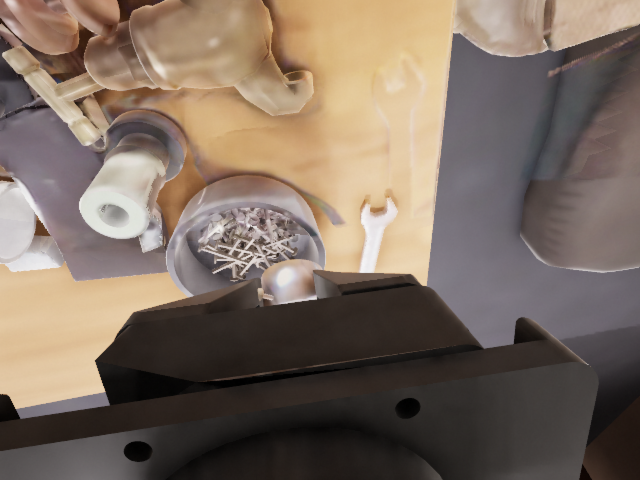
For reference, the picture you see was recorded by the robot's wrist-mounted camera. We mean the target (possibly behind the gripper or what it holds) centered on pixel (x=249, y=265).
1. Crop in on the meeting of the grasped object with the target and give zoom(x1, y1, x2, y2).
zoom(150, 80, 520, 450)
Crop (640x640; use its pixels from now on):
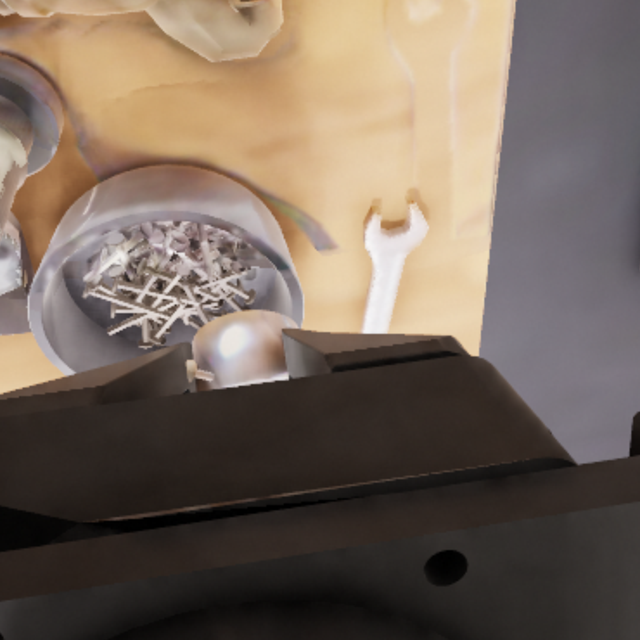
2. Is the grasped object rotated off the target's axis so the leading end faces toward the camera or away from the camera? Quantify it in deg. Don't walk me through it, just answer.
toward, 12°
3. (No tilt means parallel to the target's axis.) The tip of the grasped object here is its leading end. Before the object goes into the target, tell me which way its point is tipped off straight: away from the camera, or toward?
Toward
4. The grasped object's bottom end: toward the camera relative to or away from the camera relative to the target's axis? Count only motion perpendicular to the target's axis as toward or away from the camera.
toward
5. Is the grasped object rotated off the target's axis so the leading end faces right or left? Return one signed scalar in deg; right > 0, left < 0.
-1
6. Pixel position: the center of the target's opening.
[171, 321]
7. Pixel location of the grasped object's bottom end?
[246, 340]
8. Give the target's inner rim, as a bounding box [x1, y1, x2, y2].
[43, 221, 291, 398]
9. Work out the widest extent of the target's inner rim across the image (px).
249 px
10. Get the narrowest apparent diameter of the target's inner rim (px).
177 px
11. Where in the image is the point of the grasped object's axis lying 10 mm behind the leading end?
[249, 373]
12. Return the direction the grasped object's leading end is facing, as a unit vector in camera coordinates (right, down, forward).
[-0.13, -0.79, 0.59]
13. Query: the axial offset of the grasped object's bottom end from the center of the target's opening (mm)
13.4 mm
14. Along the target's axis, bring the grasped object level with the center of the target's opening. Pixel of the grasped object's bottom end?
[242, 305]
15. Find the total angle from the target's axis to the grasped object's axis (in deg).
12°
